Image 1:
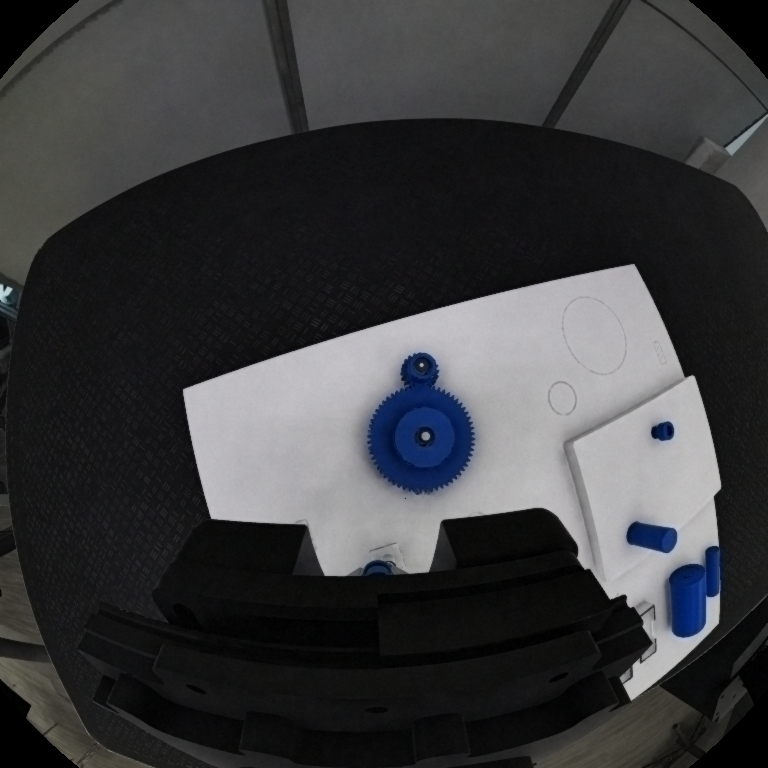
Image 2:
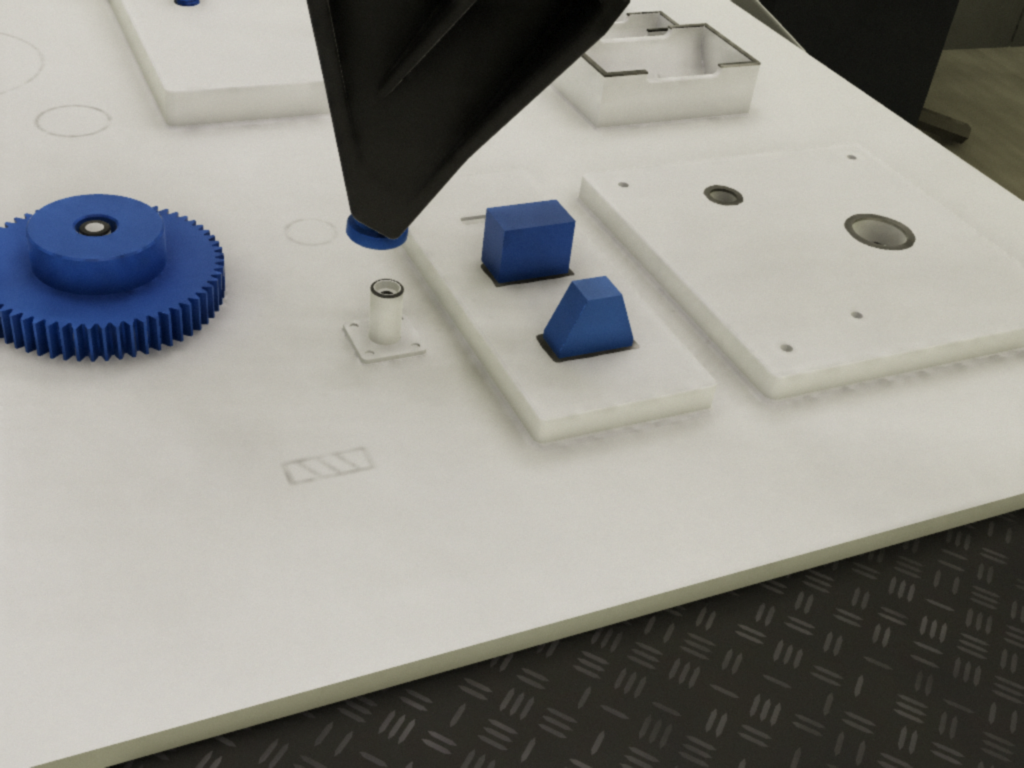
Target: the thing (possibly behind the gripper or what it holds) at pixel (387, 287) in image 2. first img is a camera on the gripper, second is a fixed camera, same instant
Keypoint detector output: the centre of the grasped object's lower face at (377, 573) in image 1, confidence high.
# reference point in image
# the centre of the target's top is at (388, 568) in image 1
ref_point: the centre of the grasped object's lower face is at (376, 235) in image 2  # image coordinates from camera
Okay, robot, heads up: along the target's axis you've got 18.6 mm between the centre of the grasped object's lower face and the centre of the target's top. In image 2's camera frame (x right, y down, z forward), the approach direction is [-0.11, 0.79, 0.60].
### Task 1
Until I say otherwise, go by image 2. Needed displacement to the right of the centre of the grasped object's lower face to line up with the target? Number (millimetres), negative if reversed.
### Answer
3.3
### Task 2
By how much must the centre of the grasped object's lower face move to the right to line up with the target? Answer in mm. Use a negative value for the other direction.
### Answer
3.3
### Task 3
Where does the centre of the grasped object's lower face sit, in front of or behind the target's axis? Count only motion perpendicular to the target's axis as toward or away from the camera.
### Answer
in front
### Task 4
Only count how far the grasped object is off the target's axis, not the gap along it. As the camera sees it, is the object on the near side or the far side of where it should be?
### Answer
the near side
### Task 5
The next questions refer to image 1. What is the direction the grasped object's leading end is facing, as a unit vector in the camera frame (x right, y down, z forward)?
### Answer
[-0.04, 0.17, 0.98]
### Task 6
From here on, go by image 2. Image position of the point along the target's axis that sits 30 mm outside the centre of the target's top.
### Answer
(393, 180)
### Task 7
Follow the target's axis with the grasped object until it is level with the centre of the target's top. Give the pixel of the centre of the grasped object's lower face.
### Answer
(373, 300)
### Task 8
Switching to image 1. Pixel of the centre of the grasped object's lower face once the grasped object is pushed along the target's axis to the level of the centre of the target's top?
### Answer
(377, 562)
